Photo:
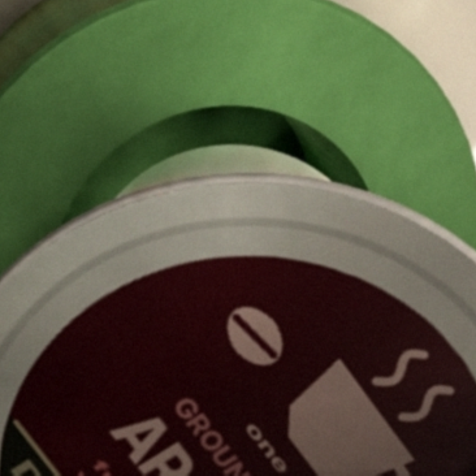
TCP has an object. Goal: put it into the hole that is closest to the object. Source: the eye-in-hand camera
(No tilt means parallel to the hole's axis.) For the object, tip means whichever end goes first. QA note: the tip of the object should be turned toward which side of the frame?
Left
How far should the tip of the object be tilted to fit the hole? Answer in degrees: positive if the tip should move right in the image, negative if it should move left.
-13°
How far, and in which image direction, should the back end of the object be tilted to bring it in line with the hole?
13° to the right
